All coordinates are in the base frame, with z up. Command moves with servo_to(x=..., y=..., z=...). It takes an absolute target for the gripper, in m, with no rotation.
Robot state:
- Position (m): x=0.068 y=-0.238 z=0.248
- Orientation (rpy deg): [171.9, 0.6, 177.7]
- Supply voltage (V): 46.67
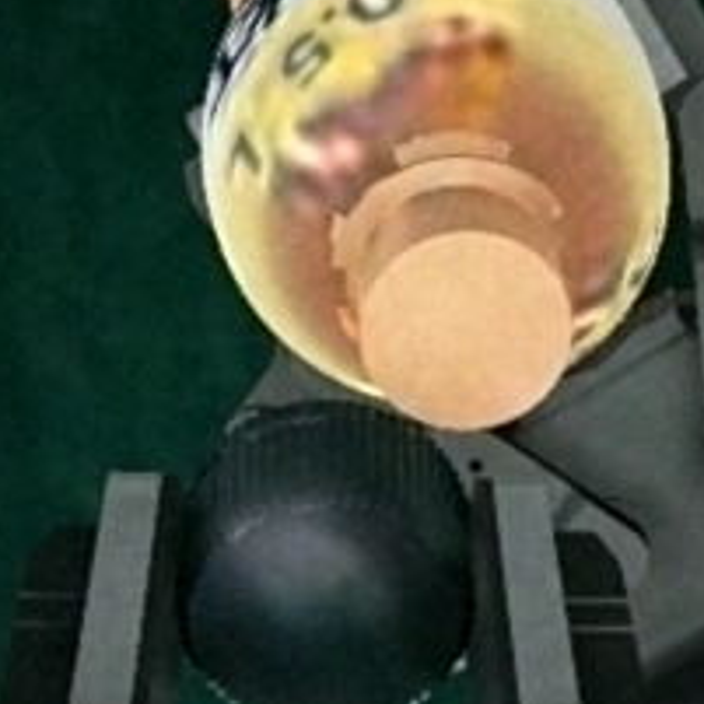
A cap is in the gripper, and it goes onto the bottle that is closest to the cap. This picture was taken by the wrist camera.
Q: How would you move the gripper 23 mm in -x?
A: servo_to(x=0.045, y=-0.238, z=0.248)
